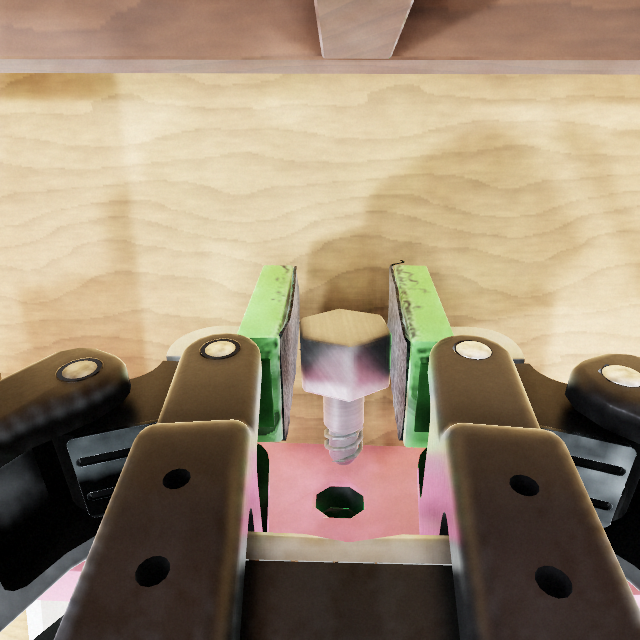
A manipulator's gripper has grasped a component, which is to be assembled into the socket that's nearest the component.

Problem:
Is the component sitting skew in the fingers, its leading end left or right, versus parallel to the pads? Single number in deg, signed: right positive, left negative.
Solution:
0
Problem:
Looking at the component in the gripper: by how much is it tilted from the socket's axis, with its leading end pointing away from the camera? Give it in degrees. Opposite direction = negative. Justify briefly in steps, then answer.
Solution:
If it were straight, the component would be seen about 56° from end-on
It's seen about 53° from end-on
Its back end leans 56 - 53 = 3° closer to the camera, so its leading end points farther from the camera
Final answer: 3
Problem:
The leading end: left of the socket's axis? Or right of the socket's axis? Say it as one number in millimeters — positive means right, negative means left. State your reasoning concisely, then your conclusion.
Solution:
Leading end at (343, 459), socket at (339, 499)
Gap along the axis ≈ 4.3 mm
Pushed straight in, it lands at (343, 473)
Its miss has a component of 2.5 px right
Scale that way ≈ 4.05 px/mm
Offset = 2.5 / 4.05 = 0.6 mm
Final answer: 0.6
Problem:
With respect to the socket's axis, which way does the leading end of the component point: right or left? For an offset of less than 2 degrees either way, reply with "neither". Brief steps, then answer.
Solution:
Leading end at (343, 459)
30 mm back along its center line: (343, 352)
If it were straight, that would be at (346, 349)
The difference has a component of 2.7 px left
At about 4.29 px/mm, that's 2.7 / 4.29 = 0.6 mm
Its back end leans asin(0.6 / 30) = 1° that way, so its leading end points right
Final answer: neither
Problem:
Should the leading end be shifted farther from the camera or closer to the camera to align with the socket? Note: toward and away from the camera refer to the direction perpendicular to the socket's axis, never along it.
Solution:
closer
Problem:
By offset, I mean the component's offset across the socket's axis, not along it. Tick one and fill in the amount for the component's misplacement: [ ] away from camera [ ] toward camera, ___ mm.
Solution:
Away from camera, 9.9 mm
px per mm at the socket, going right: 4.2
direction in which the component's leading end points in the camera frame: [0.01, 0.93, 0.36]
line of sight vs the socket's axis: 52 degrees
